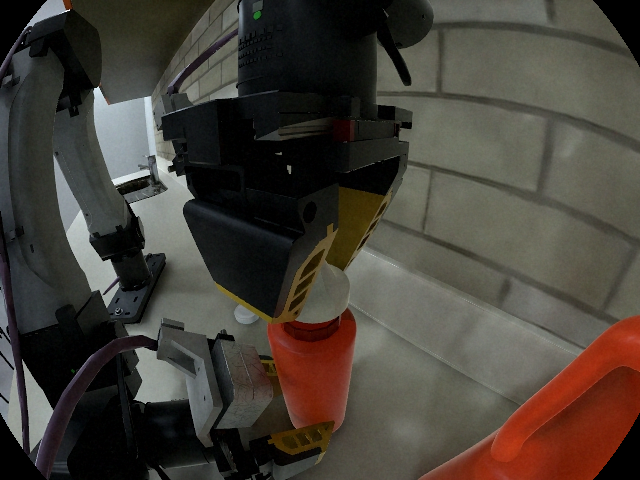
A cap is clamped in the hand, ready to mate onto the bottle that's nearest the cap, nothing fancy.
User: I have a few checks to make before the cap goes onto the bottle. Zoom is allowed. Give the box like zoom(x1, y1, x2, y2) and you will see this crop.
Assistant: zoom(250, 240, 370, 360)
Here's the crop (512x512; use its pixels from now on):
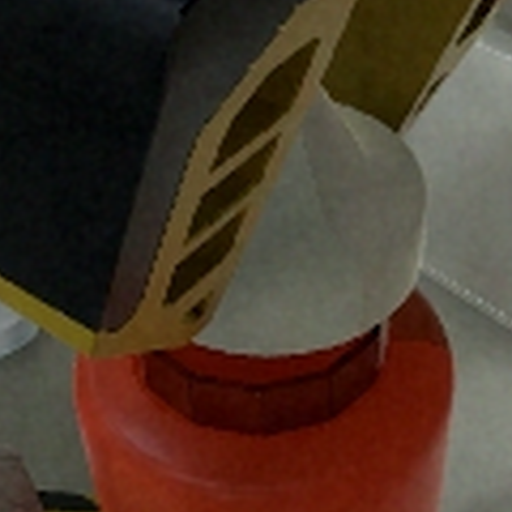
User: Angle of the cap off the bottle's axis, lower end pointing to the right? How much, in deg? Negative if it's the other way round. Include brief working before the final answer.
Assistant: Lower end at x=272, y=250
10 mm back along its center line: x=269, y=193
If it were straight, that would be at x=270, y=191
The difference has a component of 0.8 px to the left
At about 7.78 px/mm, that's 0.8 / 7.78 = 0.1 mm
Its upper end leans asin(0.1 / 10) = 1° that way, so its lower end points to the right
Final answer: 1
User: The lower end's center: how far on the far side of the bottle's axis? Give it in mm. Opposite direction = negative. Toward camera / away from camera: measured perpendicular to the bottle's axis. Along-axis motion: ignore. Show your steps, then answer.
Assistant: Lower end at x=272, y=250, bottle at x=258, y=294
Gap along the axis ≈ 3.3 mm
Pushed straight on, it lands at x=273, y=268
Its miss has a component of 24.9 px further from the camera
Scale that way ≈ 4.97 px/mm
Offset = 24.9 / 4.97 = 5.0 mm
Final answer: 5.0
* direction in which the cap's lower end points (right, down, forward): [0.02, 0.87, 0.48]
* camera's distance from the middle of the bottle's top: 14.3 cm
